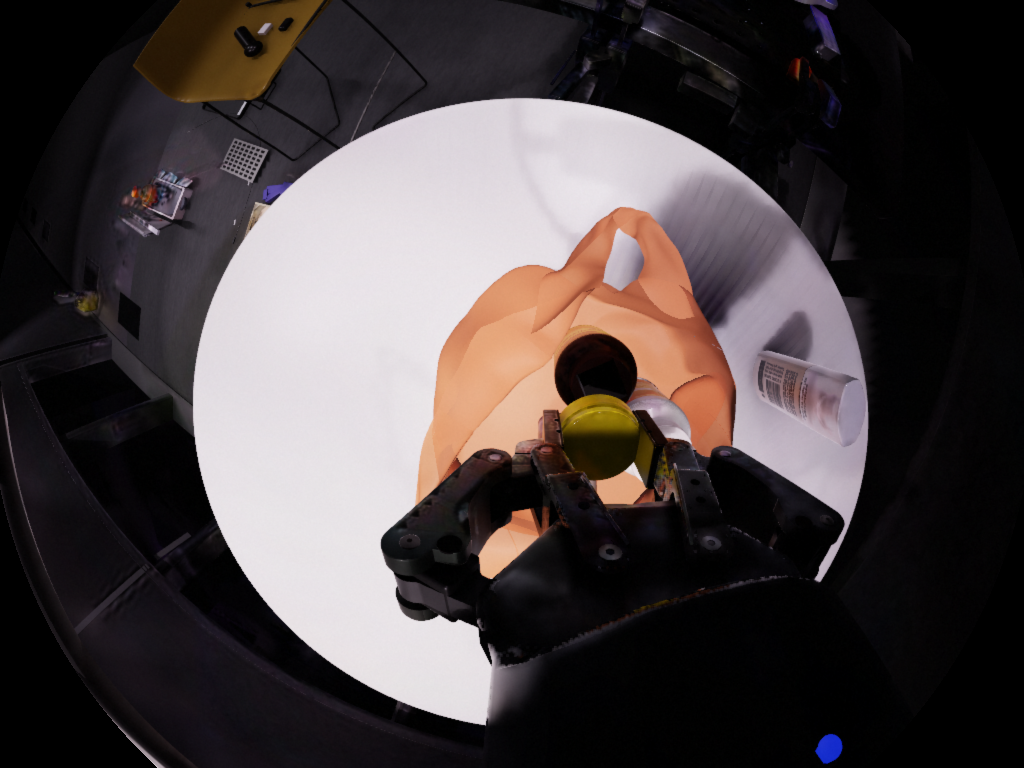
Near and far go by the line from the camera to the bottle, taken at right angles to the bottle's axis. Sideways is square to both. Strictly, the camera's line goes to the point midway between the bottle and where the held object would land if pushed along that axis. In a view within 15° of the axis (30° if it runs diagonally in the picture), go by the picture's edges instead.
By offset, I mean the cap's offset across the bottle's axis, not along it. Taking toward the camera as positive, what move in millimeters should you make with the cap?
14.0 mm
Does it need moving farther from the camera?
No.
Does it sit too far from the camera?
Yes.
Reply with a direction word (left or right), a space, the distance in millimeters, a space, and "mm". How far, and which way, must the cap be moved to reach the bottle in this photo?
right 11.9 mm
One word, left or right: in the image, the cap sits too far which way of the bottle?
left
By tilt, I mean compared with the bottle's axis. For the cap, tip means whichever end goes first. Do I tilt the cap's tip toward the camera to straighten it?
No.
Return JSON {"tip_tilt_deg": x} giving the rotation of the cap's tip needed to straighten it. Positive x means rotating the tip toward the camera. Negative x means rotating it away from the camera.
{"tip_tilt_deg": -12}
